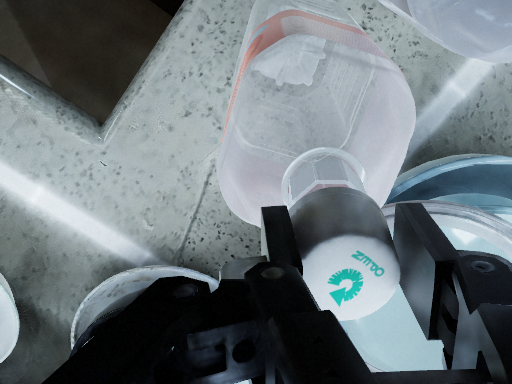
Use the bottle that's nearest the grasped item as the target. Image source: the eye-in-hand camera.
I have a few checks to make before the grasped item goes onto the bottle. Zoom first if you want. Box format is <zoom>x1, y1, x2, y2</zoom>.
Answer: <zoom>220, 100, 440, 320</zoom>
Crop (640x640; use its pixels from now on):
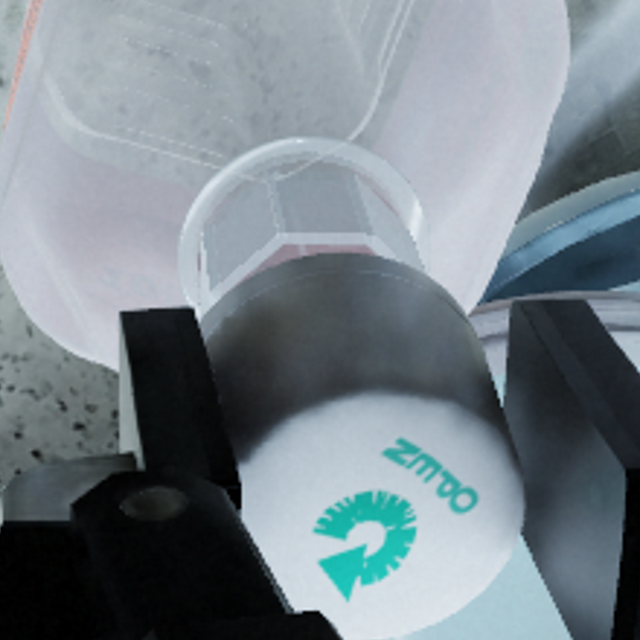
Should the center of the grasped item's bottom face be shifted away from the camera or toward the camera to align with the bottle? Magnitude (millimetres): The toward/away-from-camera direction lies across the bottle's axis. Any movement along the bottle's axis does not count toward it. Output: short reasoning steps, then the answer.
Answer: Leading end at (327, 388), bottle at (318, 335)
Gap along the axis ≈ 20.4 mm
Pushed straight on, it lands at (308, 303)
Its miss has a component of 33.5 px toward the camera
Scale that way ≈ 7.68 px/mm
Offset = 33.5 / 7.68 = 4.4 mm
=> Away, 4.4 mm
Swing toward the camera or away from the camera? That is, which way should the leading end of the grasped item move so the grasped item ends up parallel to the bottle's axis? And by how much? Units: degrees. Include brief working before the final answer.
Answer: Leading end at (327, 388)
20 mm back along its center line: (359, 502)
If it were straight, that would be at (350, 489)
The difference has a component of 15.6 px away from the camera
At about 8.99 px/mm, that's 15.6 / 8.99 = 1.7 mm
Its rear end leans asin(1.7 / 20) = 5° that way, so its leading end points toward the camera
=> Away, 5 degrees
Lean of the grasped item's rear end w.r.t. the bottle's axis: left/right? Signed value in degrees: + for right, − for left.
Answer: 1
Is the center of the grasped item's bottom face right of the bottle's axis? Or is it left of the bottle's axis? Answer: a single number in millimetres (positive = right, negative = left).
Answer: -0.3
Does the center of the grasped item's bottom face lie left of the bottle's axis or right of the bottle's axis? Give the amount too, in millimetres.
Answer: Left, 0.3 mm
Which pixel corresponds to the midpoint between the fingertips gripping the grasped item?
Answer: (345, 392)
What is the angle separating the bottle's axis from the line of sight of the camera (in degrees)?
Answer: 27 degrees
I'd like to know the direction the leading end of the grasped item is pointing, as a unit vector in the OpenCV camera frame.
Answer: [-0.04, -0.48, 0.87]
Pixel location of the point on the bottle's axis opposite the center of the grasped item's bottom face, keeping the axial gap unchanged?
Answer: (338, 422)
